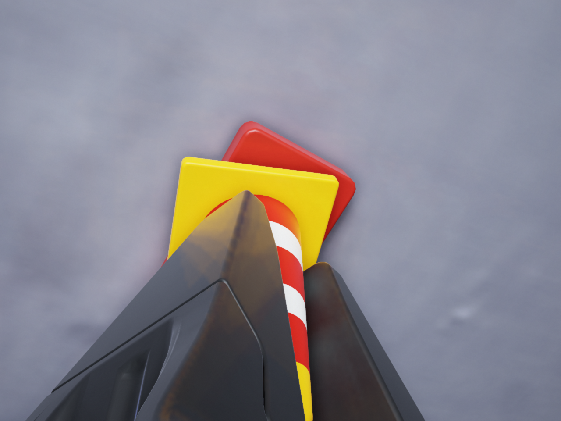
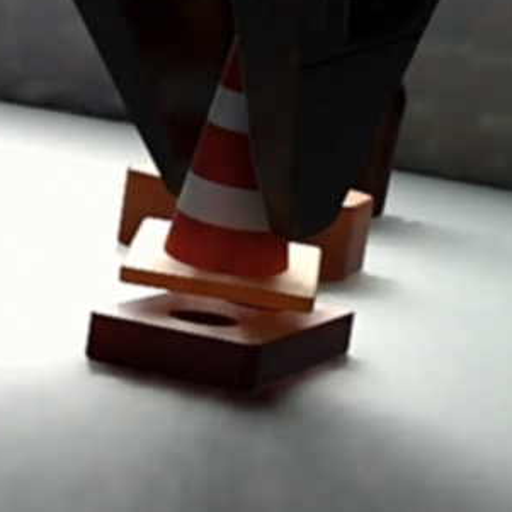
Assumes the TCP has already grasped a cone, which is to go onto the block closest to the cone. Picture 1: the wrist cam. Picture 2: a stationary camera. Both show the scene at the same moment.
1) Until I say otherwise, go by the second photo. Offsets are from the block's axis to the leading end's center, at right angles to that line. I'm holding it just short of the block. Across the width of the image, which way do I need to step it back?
To the right.

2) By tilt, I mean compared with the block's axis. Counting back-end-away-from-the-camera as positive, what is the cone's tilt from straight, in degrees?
-8 degrees

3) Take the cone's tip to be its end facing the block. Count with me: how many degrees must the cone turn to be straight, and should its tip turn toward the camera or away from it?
8 degrees, toward the camera.

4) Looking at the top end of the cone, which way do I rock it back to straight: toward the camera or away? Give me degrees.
Away from the camera, 8°

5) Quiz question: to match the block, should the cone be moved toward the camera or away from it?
Toward it

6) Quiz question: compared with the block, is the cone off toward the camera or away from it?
Away from it
